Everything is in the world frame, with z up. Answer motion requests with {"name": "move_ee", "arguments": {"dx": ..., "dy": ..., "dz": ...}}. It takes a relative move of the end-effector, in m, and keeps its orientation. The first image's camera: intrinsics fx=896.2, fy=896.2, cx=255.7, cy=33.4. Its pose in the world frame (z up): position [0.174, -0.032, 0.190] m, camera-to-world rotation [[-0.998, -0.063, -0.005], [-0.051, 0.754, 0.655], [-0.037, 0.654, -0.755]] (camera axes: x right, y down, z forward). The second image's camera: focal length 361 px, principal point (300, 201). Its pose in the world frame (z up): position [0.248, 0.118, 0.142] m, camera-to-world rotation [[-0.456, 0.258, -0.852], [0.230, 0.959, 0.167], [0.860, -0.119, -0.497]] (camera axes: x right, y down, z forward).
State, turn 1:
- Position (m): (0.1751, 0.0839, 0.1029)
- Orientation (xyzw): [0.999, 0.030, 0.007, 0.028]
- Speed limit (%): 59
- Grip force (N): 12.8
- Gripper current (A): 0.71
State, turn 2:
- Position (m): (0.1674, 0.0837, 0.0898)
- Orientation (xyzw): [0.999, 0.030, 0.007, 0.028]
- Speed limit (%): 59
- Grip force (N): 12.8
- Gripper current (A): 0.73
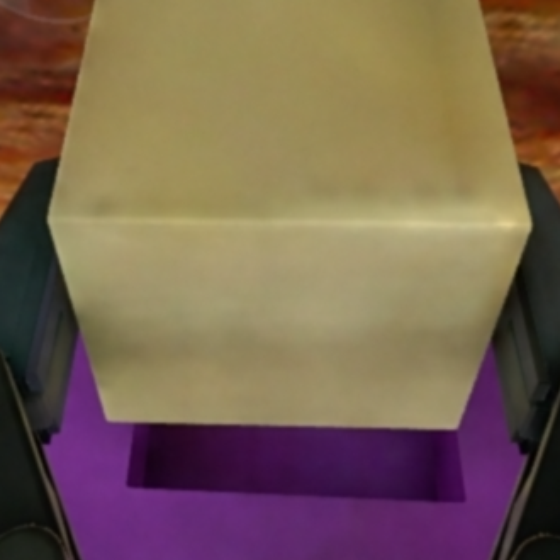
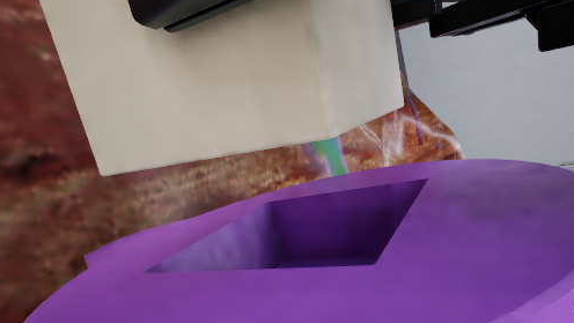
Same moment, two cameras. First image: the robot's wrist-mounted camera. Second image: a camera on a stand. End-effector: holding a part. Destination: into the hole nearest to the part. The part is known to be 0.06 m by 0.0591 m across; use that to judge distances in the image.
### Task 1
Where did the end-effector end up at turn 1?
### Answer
(0.1751, 0.0839, 0.1029)
